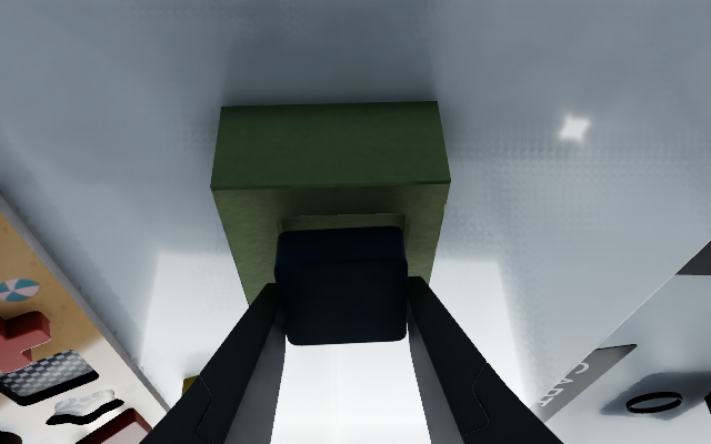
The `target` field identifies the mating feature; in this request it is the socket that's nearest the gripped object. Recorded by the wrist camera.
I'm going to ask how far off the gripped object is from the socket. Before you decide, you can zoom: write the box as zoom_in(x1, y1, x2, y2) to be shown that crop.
zoom_in(240, 110, 500, 370)
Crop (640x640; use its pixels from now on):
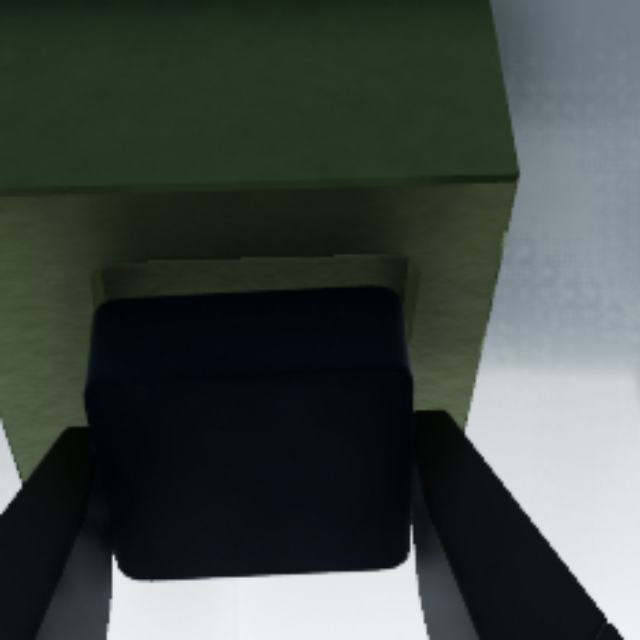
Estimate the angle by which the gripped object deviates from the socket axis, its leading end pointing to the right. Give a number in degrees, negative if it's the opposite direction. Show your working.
Leading end at [255, 398]
10 mm back along its center line: [256, 469]
If it were straight, that would be at [257, 481]
The difference has a component of 1.4 px to the left
At about 9.71 px/mm, that's 1.4 / 9.71 = 0.1 mm
Its tail end leans asin(0.1 / 10) = 1° that way, so its leading end points to the right
So: +1
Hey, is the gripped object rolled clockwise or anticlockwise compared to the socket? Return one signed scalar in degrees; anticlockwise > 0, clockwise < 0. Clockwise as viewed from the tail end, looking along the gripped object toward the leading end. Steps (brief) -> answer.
Across its leading end, its midline runs from [108, 405] to [403, 391]
Matched to the socket, that would run from [107, 401] to [402, 395]
So it's rolled about 2° anticlockwise
So: +2
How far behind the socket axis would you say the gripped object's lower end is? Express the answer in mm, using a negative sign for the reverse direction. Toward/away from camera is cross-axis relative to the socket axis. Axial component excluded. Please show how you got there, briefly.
Leading end at [255, 398], socket at [257, 349]
Gap along the axis ≈ 6.1 mm
Pushed straight in, it lands at [254, 350]
Its miss has a component of 1.7 px away from the viewer
Scale that way ≈ 4.9 px/mm
Offset = 1.7 / 4.9 = 0.3 mm
So: +0.3
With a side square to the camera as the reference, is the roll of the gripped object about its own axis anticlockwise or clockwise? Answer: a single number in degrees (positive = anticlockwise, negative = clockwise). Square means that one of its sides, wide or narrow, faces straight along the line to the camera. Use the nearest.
+3
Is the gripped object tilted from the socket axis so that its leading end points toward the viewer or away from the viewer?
away
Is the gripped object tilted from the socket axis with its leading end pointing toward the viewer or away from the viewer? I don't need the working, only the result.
away
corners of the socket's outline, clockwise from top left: [85, 263], [423, 253], [400, 420], [117, 429]
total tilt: 13°
